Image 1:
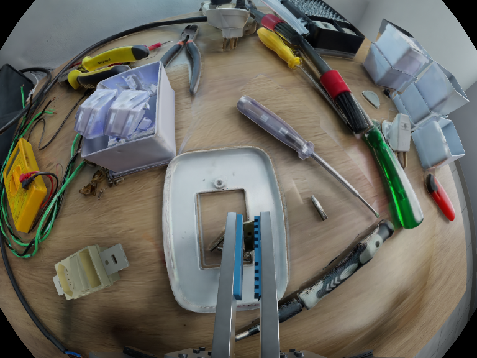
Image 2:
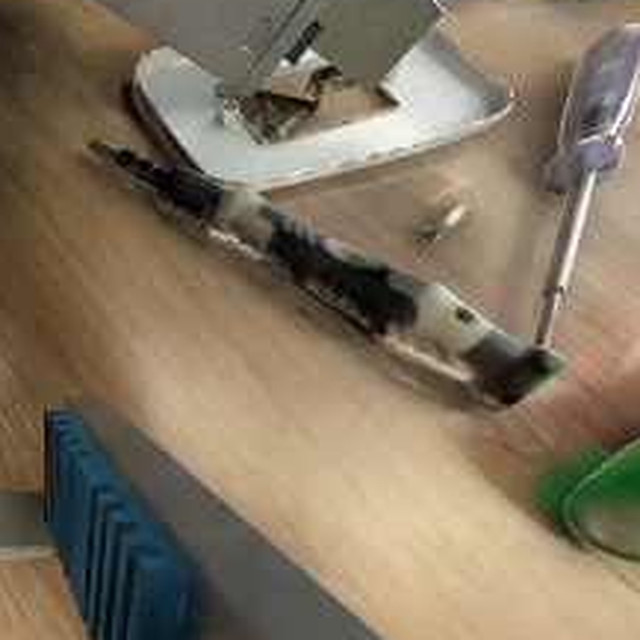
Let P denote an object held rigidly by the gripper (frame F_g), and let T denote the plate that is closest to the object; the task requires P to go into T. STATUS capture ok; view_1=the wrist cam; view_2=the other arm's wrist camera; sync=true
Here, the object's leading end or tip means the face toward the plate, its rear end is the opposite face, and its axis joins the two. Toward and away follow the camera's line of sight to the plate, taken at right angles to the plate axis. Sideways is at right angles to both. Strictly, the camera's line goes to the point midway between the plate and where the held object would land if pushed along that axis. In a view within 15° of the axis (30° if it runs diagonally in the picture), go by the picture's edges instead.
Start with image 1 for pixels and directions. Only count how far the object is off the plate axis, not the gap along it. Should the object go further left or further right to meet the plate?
left
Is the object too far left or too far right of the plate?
right
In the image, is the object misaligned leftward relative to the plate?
No
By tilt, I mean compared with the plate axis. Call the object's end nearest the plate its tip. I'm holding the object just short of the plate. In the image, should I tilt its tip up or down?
Down
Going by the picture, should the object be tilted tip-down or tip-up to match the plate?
tip-down
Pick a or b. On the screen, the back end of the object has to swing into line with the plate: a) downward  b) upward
b
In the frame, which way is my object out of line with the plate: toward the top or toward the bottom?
bottom
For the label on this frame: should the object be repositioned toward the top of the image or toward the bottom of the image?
Top
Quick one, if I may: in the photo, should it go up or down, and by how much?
Up, 5 mm
